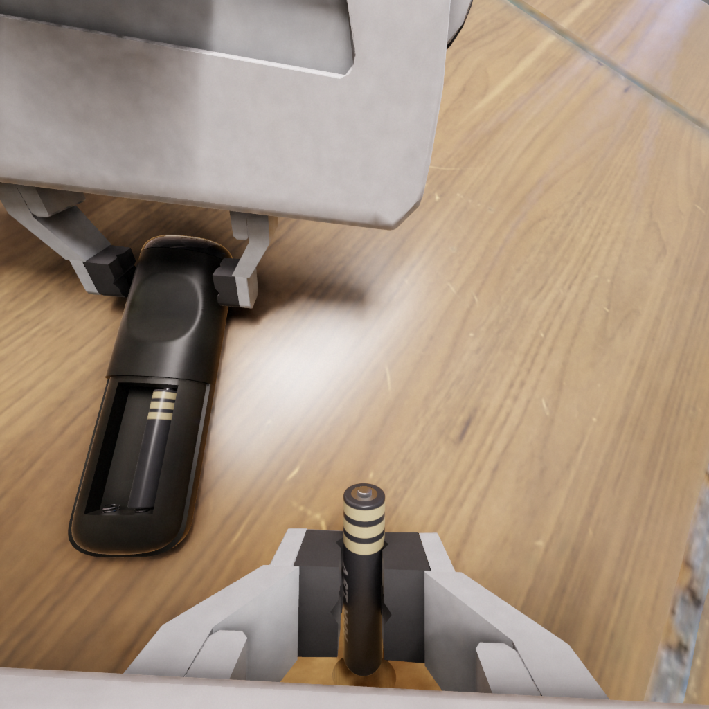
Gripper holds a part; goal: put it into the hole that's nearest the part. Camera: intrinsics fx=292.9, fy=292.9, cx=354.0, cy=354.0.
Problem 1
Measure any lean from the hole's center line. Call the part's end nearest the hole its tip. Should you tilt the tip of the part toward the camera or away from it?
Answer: toward
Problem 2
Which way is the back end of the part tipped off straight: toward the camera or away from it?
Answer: The back end is tipped toward the camera.
